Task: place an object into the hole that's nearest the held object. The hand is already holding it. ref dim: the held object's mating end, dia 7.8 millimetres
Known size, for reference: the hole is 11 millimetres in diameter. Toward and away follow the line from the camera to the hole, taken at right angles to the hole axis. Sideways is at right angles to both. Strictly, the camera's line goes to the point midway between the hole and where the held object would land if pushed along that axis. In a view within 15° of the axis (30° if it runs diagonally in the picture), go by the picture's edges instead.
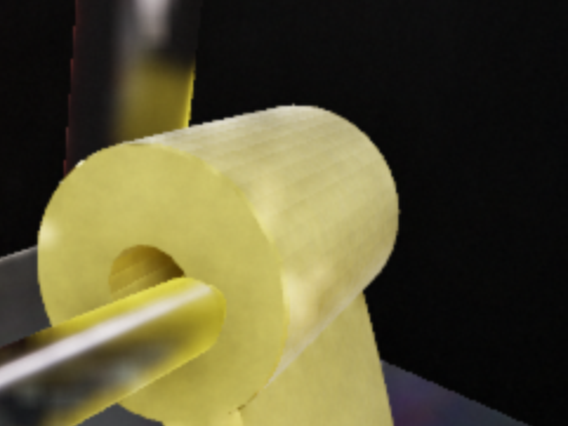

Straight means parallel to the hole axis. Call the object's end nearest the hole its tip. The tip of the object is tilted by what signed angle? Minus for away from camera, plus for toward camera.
-3°
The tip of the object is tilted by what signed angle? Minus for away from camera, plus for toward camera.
-3°
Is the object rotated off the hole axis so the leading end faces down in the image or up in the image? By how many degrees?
Down, 4 degrees
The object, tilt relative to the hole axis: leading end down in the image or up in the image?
Down
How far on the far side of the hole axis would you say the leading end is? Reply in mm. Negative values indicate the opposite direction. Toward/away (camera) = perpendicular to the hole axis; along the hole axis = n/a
-7
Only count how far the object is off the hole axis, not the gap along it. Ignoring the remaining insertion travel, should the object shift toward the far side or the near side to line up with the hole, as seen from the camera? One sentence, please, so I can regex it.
It should shift toward the far side.
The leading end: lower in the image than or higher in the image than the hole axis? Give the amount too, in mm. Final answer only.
Lower, 5 mm
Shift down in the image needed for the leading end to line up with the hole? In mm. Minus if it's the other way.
-5
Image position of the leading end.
(210, 304)
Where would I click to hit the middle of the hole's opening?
(148, 291)
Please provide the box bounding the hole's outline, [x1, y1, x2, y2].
[108, 245, 190, 336]
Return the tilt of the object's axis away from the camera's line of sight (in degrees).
32 degrees
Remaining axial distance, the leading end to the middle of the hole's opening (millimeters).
1 mm
